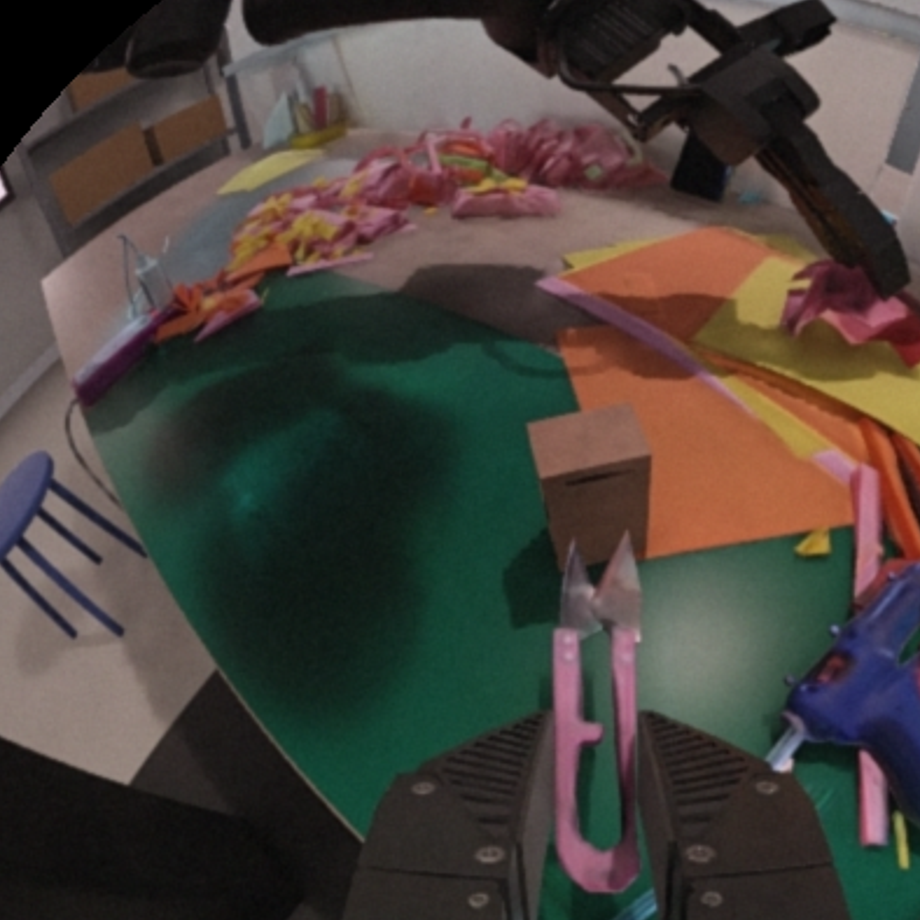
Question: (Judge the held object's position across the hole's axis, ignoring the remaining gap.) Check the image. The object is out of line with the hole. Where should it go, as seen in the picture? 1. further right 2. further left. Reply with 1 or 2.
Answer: 1
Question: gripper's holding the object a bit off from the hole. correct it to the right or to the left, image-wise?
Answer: to the right
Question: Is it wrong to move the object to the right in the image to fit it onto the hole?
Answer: No
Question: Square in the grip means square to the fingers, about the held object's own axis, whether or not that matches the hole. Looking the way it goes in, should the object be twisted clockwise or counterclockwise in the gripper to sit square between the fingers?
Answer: It should be twisted clockwise in the gripper.
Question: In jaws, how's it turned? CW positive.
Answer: -6°
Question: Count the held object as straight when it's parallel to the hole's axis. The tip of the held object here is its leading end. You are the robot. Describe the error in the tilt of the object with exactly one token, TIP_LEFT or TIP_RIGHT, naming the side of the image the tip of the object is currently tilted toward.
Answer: TIP_RIGHT
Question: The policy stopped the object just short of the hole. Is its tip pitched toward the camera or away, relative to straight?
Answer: Its tip is pitched away from the camera.
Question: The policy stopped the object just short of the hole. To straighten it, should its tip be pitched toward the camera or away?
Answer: Its tip should be pitched toward the camera.
